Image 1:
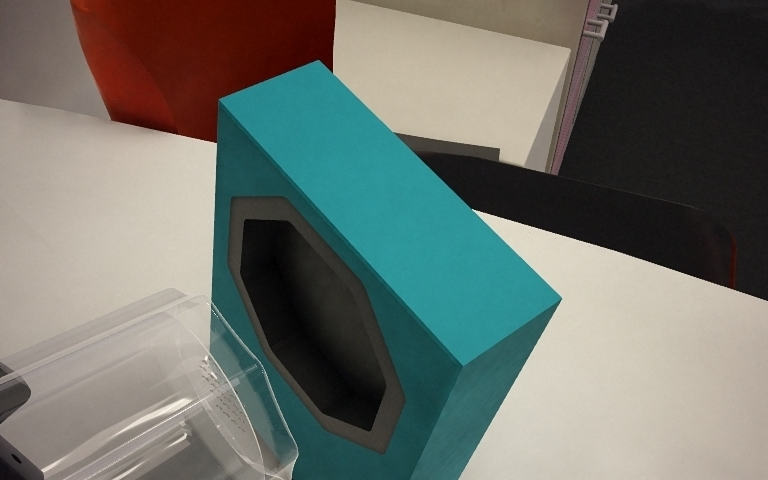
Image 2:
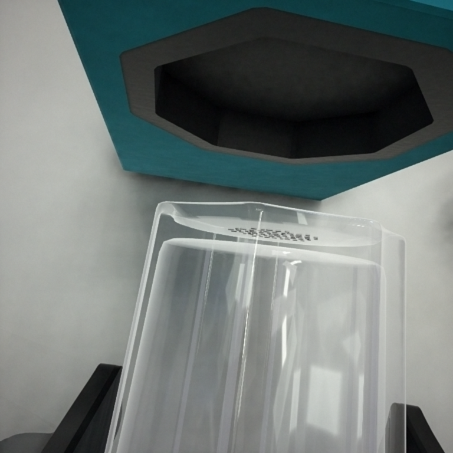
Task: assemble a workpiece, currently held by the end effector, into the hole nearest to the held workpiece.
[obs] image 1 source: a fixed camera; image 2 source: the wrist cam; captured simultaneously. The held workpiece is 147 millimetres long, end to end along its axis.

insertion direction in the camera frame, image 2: [0.12, -0.99, 0.11]
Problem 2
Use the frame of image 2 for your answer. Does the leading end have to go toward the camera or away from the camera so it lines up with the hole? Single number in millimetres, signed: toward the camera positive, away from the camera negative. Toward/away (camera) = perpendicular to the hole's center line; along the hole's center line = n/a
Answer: 7
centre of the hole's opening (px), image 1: [306, 324]
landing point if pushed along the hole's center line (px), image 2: [284, 127]
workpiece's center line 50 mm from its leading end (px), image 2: [253, 406]
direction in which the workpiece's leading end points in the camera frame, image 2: [0.12, -0.99, 0.10]
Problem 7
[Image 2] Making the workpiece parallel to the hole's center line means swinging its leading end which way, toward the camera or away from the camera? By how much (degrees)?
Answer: away, 0.5 deg
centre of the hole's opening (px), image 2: [283, 117]
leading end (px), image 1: [231, 387]
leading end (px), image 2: [273, 224]
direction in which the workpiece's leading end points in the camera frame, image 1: [0.76, -0.42, 0.50]
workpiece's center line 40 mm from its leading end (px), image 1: [107, 461]
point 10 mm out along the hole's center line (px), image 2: [279, 153]
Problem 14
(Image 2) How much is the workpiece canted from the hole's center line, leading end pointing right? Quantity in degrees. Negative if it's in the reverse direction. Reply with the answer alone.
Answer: 0.1
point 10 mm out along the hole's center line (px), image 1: [279, 339]
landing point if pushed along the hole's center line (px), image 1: [308, 341]
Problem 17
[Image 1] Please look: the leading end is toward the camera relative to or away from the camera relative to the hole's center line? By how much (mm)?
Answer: away, 5 mm
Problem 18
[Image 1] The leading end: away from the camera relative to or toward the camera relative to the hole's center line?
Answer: away
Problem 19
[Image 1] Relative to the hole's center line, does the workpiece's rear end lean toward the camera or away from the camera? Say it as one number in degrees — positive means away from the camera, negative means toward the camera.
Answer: 0.4
